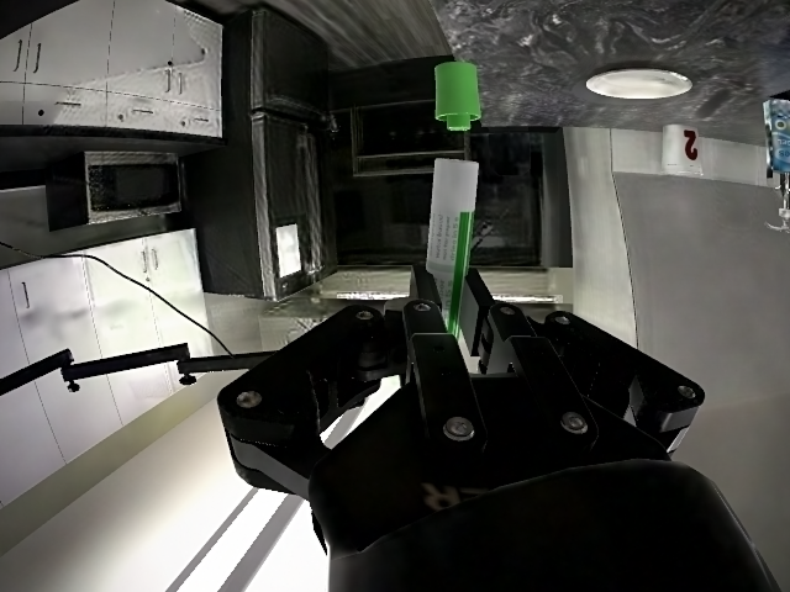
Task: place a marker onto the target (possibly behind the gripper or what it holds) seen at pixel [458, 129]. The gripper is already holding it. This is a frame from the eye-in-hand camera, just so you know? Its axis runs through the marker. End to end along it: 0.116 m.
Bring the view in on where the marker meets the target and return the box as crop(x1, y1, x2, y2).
crop(370, 90, 520, 240)
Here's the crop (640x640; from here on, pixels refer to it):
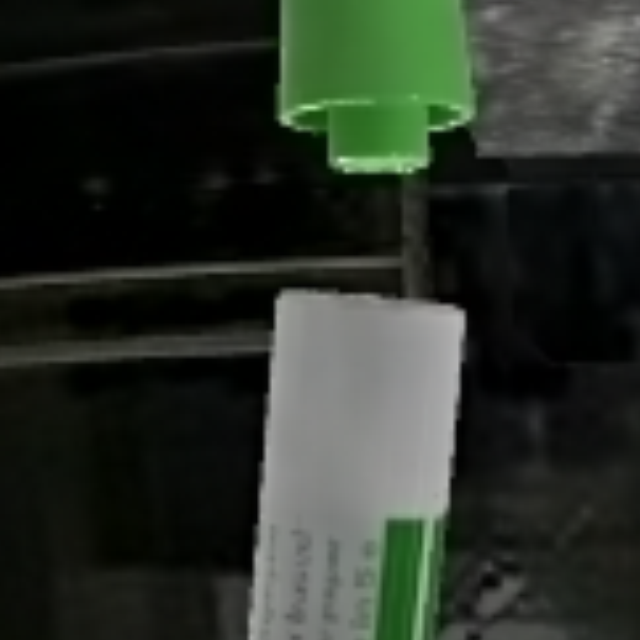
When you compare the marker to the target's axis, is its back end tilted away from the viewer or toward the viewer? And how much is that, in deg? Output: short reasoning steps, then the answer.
If it were straight, the marker would be seen about 85° from end-on
It's seen about 91° from end-on
Its back end leans 91 - 85 = 6° away from the viewer, so its leading end points toward the viewer
Final answer: 6° away
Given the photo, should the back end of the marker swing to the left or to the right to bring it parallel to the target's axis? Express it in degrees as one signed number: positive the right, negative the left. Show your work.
Leading end at [371, 298]
20 mm back along its center line: [353, 512]
If it were straight, that would be at [378, 516]
The difference has a component of 25.7 px to the left
At about 10.97 px/mm, that's 25.7 / 10.97 = 2.3 mm
Its back end leans asin(2.3 / 20) = 7° that way, so its leading end points to the right
Final answer: 7
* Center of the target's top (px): [379, 166]
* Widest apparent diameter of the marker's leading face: 188 px
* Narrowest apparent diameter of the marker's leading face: 5 px
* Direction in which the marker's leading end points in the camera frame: [0.06, -0.93, -0.36]
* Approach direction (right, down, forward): [-0.04, -0.97, -0.24]
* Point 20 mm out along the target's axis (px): [388, 369]
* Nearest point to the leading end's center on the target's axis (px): [385, 306]
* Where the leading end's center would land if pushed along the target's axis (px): [364, 149]
